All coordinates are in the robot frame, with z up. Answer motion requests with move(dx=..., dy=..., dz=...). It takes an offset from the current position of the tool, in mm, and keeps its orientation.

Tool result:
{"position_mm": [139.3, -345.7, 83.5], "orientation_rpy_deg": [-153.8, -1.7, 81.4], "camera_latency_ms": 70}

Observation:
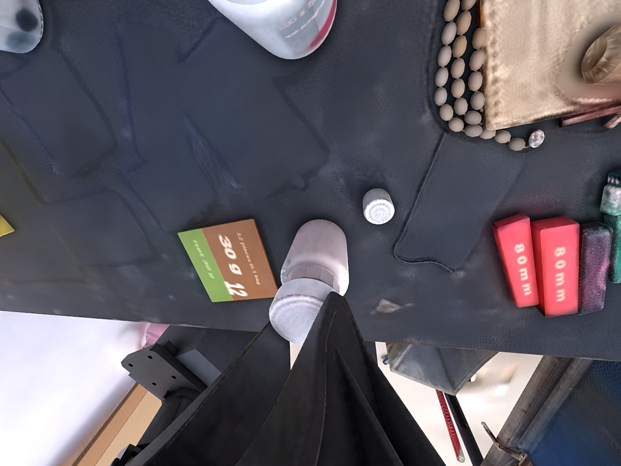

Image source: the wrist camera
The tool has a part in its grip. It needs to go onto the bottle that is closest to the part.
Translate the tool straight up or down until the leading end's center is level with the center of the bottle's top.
move(dx=0.0, dy=0.0, dz=-3.1)

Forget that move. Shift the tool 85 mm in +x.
move(dx=85.0, dy=0.0, dz=0.0)

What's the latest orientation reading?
[-153.8, -1.7, 81.4]
